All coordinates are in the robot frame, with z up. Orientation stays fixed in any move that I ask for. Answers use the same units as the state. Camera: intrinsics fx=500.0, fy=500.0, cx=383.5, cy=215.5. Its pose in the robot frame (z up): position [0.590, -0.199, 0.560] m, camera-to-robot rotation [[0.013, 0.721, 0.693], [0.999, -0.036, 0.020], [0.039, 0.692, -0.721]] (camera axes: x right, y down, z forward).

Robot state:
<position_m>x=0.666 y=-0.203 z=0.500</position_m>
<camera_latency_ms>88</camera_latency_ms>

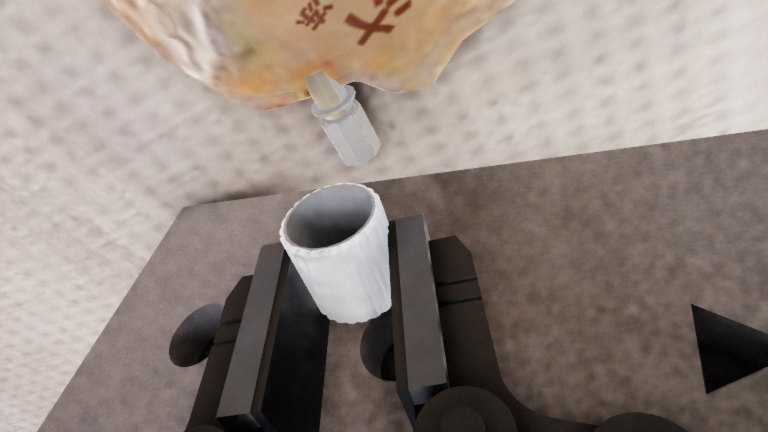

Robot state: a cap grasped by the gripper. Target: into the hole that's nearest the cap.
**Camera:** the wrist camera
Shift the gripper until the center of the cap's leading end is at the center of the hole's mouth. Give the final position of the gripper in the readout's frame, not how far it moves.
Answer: x=0.684 y=-0.195 z=0.500
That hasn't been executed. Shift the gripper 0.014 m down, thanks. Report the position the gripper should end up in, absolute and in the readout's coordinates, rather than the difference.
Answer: x=0.666 y=-0.203 z=0.486
